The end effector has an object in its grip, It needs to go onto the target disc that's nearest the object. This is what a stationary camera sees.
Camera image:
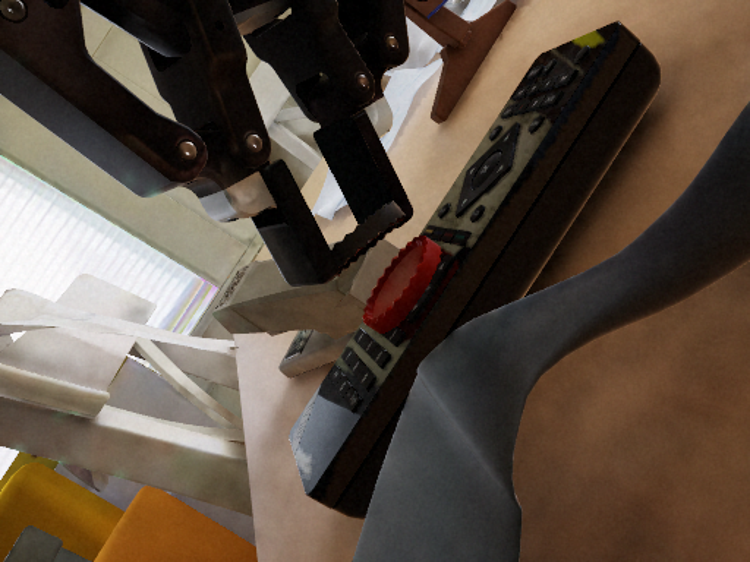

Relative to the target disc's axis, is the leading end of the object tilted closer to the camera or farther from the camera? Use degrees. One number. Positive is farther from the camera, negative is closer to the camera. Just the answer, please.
-16

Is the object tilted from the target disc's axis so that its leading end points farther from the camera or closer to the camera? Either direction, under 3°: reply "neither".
closer

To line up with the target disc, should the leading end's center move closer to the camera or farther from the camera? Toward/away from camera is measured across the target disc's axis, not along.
closer

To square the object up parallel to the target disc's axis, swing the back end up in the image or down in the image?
down
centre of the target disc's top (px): (393, 278)
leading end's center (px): (365, 251)
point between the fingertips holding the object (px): (354, 252)
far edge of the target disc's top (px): (382, 271)
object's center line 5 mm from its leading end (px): (355, 238)
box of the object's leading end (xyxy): [324, 217, 407, 284]
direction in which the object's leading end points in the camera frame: [0.63, 0.77, -0.02]
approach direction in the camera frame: [0.81, 0.54, 0.25]
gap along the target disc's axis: 11.5 mm
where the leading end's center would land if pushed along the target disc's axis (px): (395, 271)
